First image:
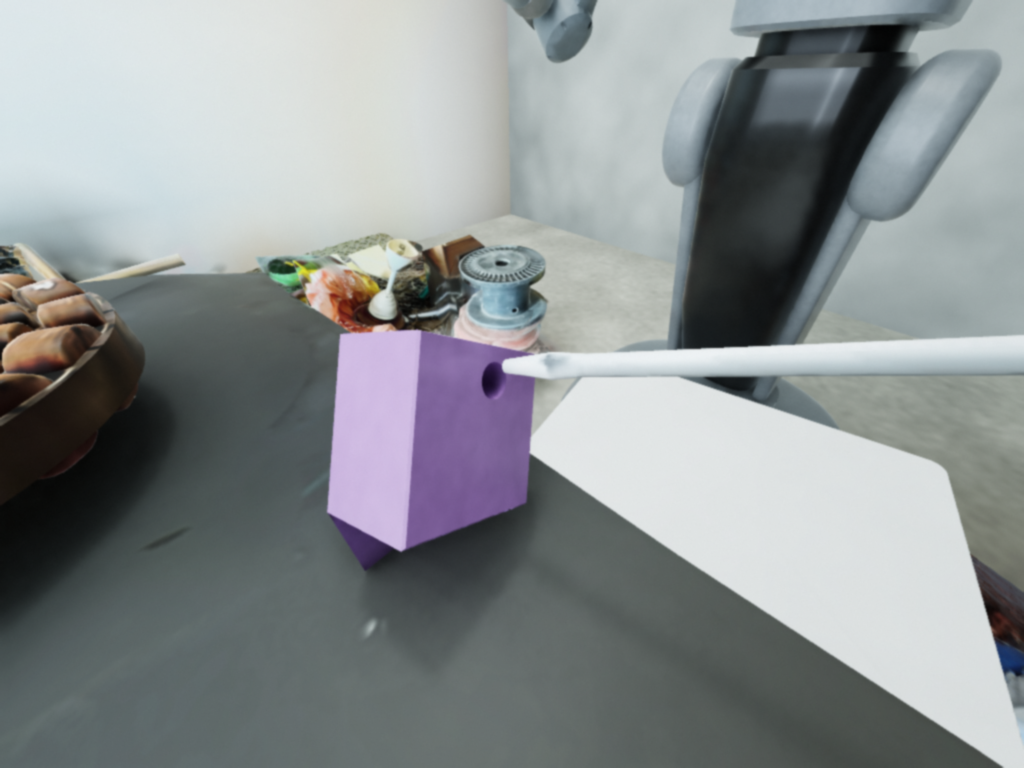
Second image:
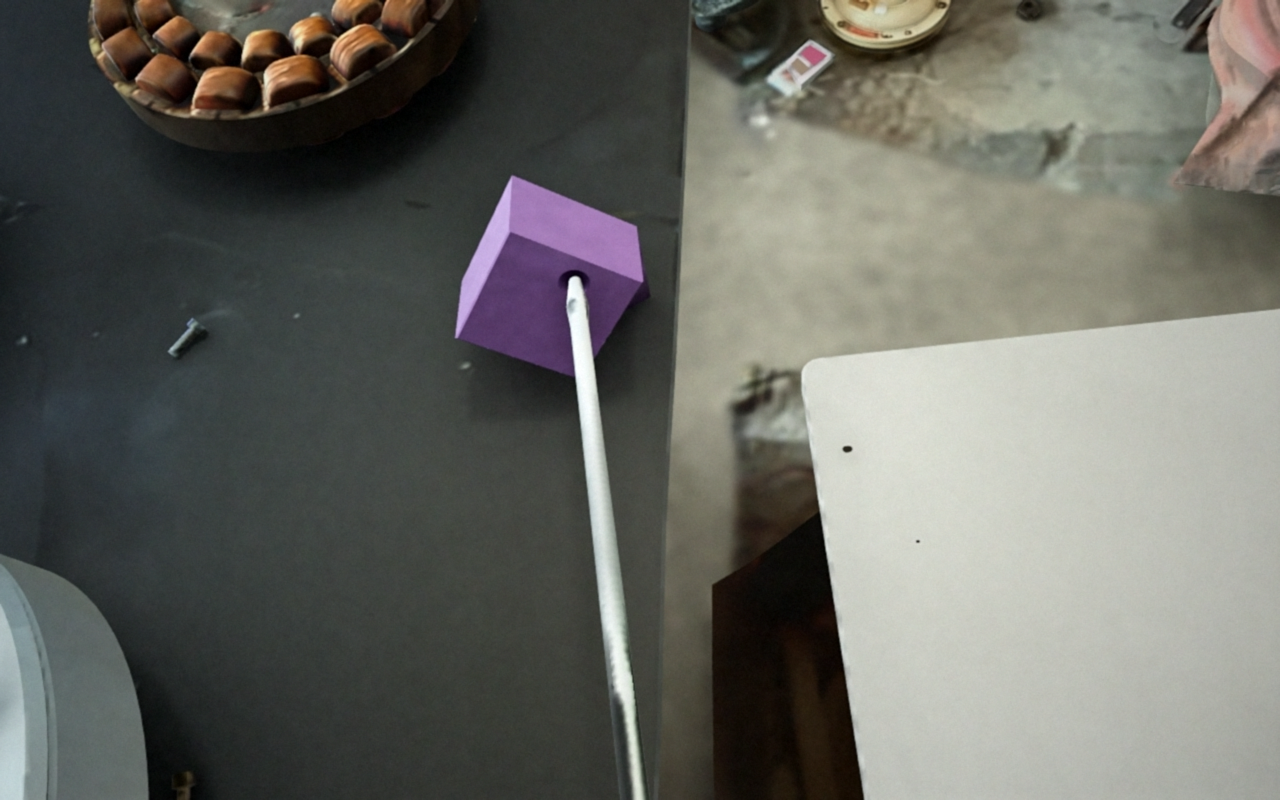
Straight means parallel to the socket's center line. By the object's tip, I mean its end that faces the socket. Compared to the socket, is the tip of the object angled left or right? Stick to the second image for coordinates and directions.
Left.
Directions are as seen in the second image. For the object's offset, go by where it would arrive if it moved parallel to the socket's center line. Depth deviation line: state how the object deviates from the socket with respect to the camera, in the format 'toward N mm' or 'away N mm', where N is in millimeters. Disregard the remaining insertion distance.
toward 4 mm
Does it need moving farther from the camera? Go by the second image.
Yes.
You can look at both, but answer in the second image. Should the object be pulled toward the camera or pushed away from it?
pushed
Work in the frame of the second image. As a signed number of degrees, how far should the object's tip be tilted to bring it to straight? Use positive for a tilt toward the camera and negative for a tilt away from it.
+1.9°
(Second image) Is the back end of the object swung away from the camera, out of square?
No
